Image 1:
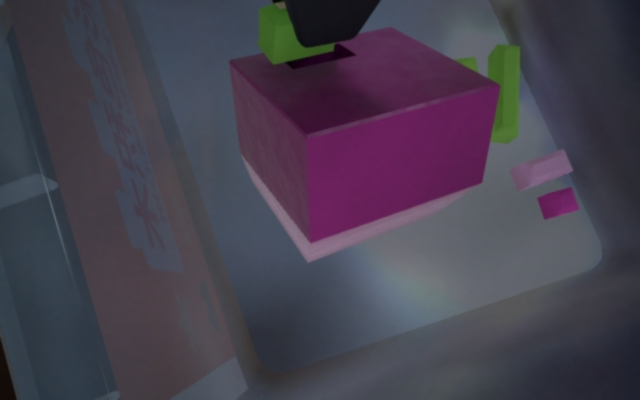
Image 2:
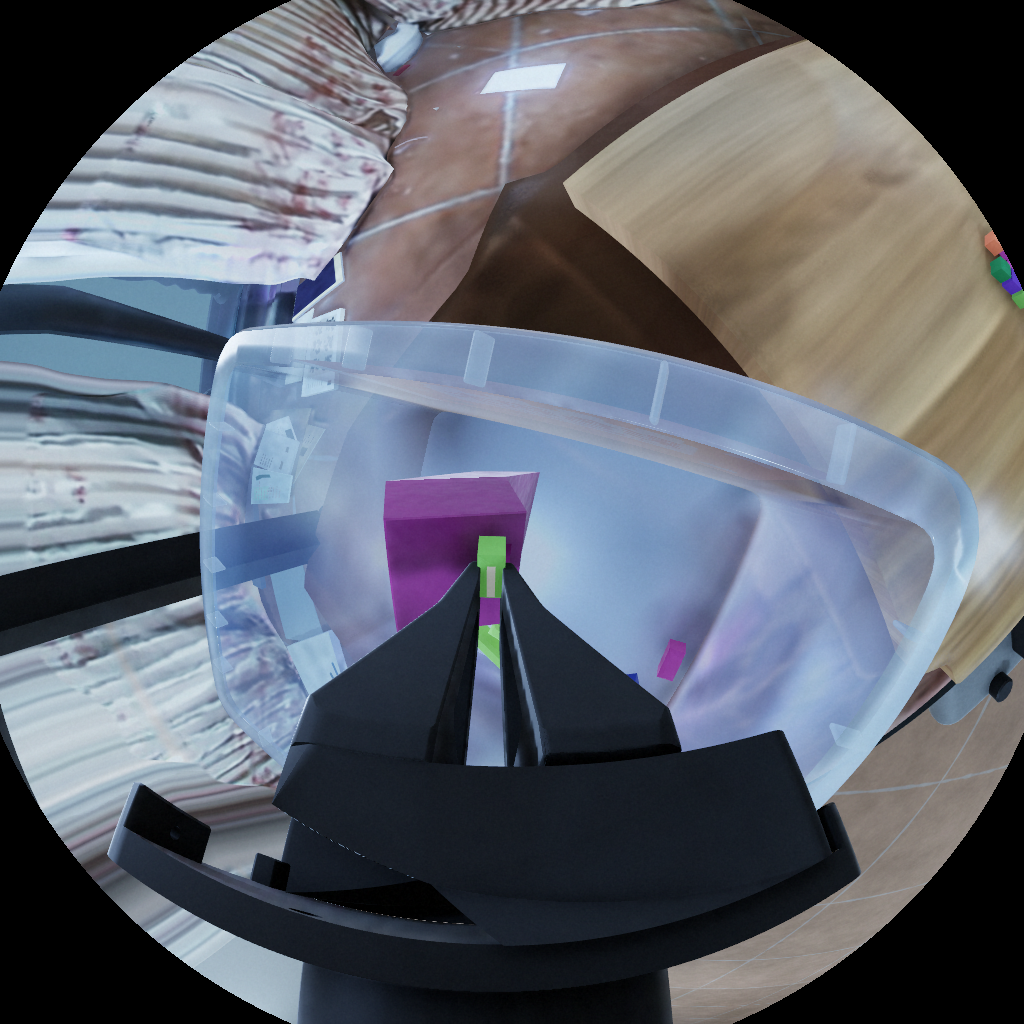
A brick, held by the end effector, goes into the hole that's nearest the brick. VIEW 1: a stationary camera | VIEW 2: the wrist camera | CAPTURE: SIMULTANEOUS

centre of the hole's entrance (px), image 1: (317, 55)
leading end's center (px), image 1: (296, 48)
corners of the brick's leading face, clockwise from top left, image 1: (258, 46), (317, 33), (333, 50), (273, 64)
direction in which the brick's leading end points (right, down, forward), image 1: [-0.11, 0.66, 0.74]
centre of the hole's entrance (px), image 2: (495, 566)
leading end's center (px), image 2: (491, 557)
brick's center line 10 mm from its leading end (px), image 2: (491, 578)
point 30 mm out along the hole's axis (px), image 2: (520, 631)
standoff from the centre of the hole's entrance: 4.0 mm
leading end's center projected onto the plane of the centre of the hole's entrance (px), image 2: (489, 550)
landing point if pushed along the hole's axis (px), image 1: (296, 64)
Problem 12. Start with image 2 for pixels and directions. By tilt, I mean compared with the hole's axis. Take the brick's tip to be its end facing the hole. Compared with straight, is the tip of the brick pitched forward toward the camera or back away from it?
The tip is pitched back away from the camera.
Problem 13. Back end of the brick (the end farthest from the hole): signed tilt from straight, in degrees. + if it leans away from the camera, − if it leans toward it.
-4°
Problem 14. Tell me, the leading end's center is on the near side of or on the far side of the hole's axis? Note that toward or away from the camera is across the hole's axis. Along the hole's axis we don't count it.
near side
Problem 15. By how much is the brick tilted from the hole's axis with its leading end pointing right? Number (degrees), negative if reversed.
+13
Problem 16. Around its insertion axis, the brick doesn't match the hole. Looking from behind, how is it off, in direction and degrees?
Counter-clockwise by 3°
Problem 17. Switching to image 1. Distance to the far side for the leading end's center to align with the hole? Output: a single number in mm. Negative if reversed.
+5.2
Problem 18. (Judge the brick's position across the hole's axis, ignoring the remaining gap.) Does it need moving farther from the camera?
Yes.
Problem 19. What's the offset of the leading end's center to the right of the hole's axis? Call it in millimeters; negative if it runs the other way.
-5.0
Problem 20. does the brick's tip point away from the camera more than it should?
yes
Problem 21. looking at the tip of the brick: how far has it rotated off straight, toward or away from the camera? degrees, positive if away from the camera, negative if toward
+12°
